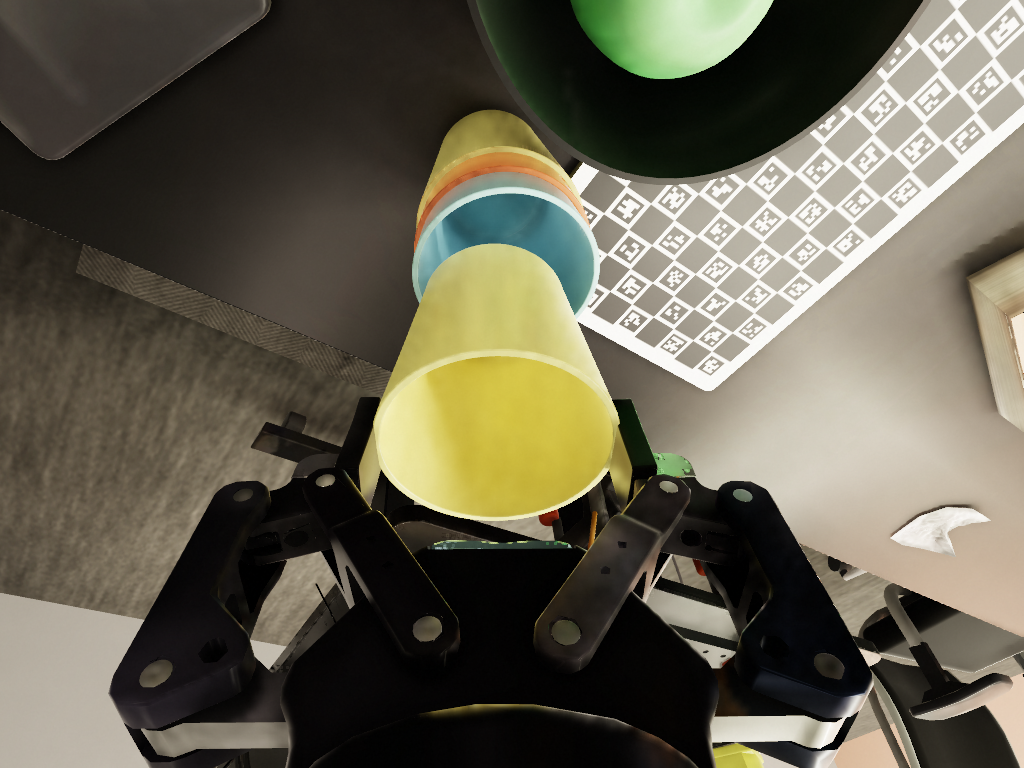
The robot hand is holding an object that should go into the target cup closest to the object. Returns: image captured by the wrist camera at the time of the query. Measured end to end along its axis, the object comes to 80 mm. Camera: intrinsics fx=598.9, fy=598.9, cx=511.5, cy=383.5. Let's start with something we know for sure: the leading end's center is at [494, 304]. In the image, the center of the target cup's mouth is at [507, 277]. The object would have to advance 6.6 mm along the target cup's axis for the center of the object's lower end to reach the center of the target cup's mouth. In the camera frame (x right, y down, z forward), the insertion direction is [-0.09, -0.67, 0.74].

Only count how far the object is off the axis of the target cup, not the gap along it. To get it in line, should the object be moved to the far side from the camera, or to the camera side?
To the camera side, 8.0 mm.
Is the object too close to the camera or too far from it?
Too far
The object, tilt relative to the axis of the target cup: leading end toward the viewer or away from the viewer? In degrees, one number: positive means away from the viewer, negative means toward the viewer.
+1
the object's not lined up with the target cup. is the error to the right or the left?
to the left
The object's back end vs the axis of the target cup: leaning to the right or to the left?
left
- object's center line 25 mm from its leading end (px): [495, 340]
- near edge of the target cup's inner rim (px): [496, 193]
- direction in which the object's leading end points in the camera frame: [-0.03, -0.66, 0.75]
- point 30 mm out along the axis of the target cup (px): [513, 320]
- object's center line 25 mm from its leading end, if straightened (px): [498, 341]
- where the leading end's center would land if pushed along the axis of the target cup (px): [493, 295]
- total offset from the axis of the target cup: 10.4 mm
